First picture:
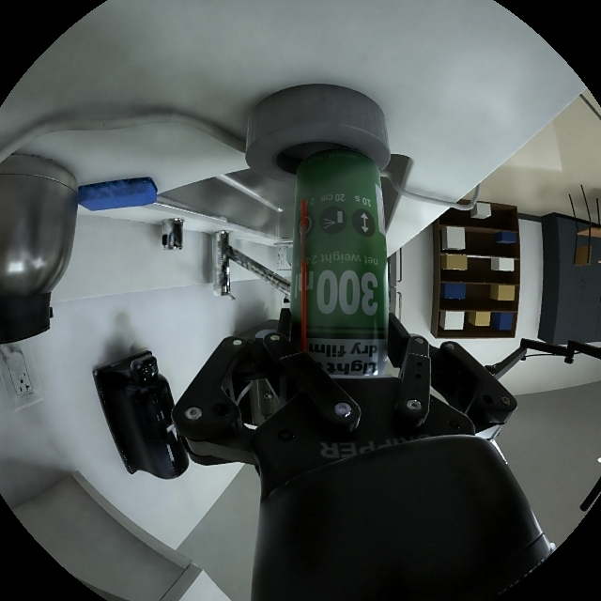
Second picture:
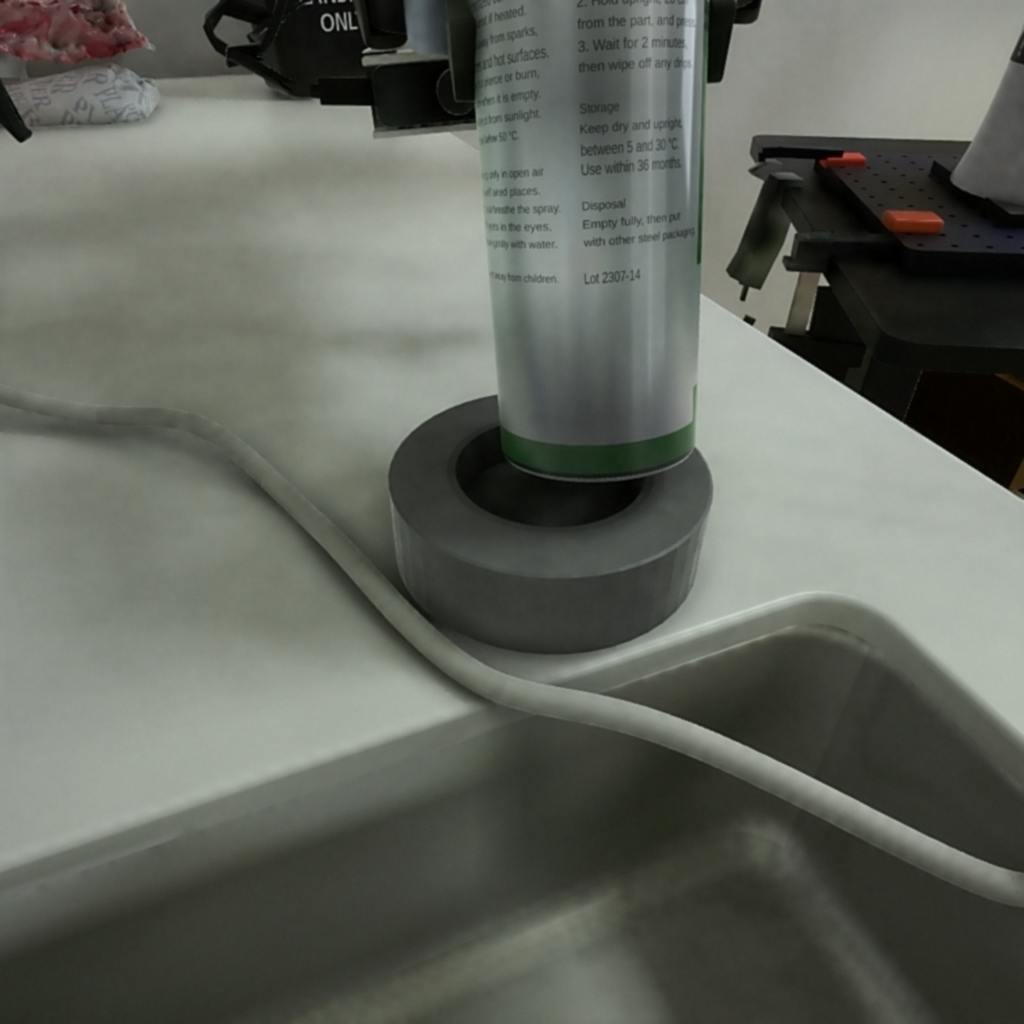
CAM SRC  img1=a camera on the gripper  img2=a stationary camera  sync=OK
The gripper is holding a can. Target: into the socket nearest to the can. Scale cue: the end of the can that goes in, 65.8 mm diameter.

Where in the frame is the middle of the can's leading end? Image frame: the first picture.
x=337, y=173

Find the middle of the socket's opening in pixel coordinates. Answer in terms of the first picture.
x=318, y=161

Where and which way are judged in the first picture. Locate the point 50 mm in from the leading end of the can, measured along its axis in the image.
x=339, y=228

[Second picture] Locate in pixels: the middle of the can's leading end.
x=597, y=449

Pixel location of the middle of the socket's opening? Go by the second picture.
x=550, y=467

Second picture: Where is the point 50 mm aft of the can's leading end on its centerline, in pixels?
x=594, y=301

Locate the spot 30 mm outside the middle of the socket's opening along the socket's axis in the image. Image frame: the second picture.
x=553, y=392

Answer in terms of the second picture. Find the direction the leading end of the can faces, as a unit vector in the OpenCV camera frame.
[0.07, 0.91, 0.41]

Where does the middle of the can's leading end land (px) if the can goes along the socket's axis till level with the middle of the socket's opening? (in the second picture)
x=595, y=470

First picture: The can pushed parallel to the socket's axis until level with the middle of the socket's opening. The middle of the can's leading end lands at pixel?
x=337, y=163

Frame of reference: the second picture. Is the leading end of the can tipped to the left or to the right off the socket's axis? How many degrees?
Right, 6°

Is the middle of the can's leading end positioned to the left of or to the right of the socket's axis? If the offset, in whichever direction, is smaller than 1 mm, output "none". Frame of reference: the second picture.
Right

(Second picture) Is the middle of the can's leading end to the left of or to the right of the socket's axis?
Right

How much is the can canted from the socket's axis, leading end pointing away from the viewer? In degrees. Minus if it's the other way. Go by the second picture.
-13

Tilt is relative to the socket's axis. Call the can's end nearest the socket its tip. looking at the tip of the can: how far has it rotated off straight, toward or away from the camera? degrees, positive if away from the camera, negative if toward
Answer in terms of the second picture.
-13°

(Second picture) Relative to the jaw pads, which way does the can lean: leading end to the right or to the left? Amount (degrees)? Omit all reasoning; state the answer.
0°
